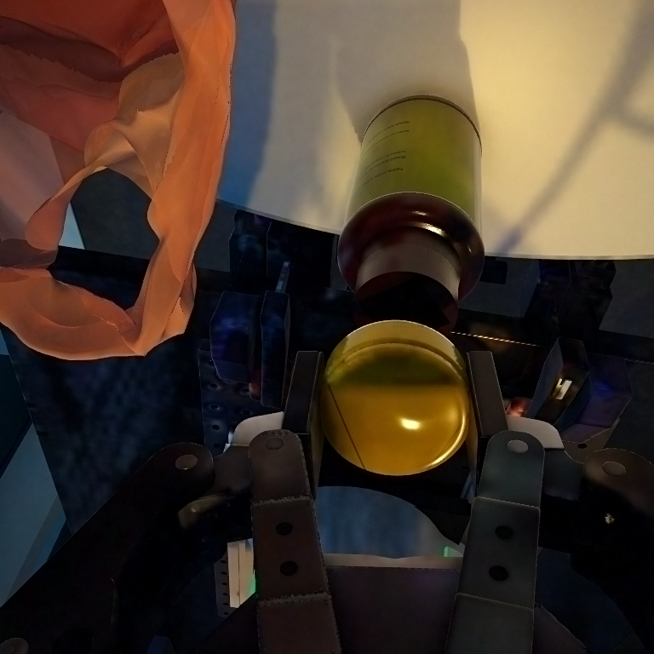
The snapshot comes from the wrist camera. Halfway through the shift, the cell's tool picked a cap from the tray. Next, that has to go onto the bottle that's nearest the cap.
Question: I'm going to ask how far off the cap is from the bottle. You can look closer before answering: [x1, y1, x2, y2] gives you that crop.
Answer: [260, 260, 510, 510]
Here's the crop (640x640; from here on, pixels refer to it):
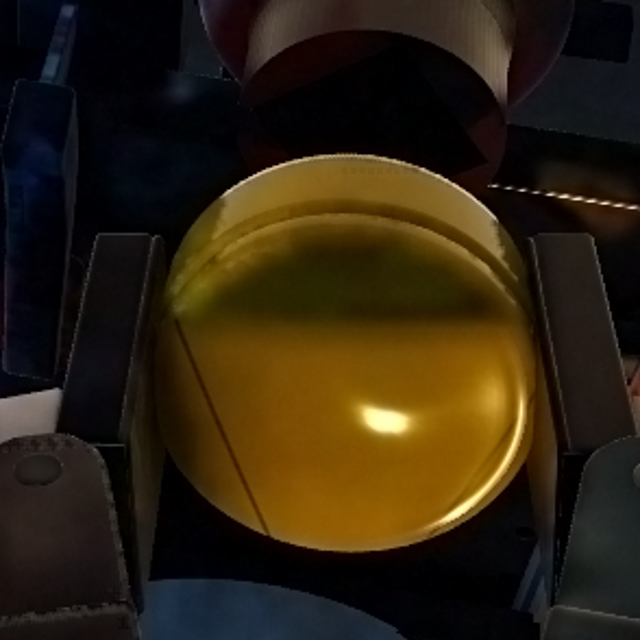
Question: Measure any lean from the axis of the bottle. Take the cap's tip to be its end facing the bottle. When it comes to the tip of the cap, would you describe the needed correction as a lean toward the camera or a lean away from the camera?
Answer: Toward
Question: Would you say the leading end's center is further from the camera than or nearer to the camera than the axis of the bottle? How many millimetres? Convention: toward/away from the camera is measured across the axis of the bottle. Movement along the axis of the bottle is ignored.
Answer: 0.5 mm nearer
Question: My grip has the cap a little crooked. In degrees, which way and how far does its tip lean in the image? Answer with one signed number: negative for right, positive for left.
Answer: 2.4°
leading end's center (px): (346, 318)
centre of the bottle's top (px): (369, 134)
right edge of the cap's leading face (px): (532, 334)
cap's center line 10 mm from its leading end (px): (345, 369)
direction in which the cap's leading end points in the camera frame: [0.10, -0.46, 0.88]
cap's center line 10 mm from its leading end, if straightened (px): (339, 388)
